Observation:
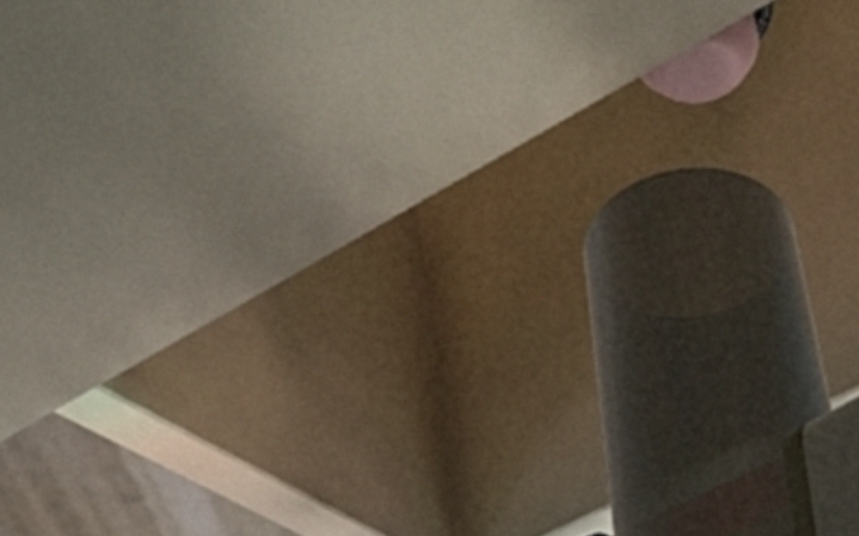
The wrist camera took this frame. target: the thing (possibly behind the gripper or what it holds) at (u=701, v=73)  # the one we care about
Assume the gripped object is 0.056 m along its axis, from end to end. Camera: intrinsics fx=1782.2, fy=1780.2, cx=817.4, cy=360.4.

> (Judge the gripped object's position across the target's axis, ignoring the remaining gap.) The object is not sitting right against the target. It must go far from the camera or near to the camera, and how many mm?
Near to the camera, by 7 mm.
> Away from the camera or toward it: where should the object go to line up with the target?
Toward it
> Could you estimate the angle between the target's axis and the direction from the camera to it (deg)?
46 degrees
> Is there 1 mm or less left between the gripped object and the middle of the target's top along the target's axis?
No
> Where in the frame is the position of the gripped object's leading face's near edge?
(672, 169)
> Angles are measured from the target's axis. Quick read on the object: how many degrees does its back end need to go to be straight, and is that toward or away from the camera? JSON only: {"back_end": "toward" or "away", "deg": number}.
{"back_end": "away", "deg": 7}
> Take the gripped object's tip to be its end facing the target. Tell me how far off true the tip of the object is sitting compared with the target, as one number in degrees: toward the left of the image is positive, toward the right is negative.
-2°
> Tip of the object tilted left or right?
Right
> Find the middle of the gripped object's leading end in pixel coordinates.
(690, 246)
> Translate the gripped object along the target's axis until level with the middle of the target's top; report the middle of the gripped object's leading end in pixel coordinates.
(666, 132)
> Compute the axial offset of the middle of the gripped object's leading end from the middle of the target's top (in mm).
14 mm
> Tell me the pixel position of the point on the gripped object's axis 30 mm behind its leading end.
(733, 518)
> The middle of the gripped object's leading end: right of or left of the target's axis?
Left
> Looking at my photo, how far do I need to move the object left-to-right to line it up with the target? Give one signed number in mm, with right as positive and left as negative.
+4 mm
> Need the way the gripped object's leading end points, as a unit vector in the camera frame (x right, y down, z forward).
[-0.16, -0.74, 0.66]
